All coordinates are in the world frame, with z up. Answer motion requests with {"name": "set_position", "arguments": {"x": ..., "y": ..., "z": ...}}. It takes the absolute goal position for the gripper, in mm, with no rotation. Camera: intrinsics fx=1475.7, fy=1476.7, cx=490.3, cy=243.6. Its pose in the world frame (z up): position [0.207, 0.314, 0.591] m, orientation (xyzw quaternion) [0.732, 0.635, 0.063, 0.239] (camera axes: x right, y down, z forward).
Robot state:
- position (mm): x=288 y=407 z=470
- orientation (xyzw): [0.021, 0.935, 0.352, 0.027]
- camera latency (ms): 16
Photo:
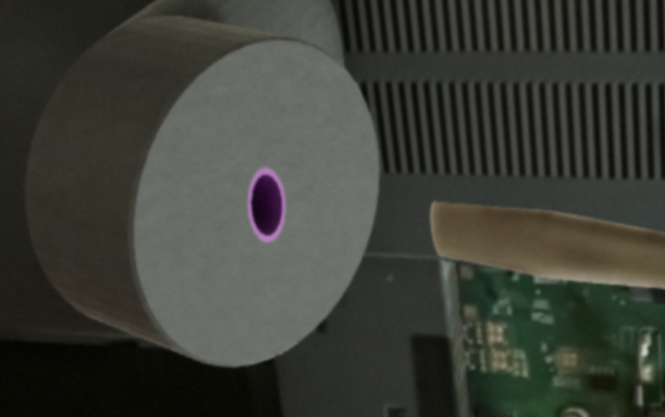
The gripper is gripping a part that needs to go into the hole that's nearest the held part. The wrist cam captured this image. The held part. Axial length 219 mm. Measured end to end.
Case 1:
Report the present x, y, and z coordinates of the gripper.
x=288 y=407 z=470
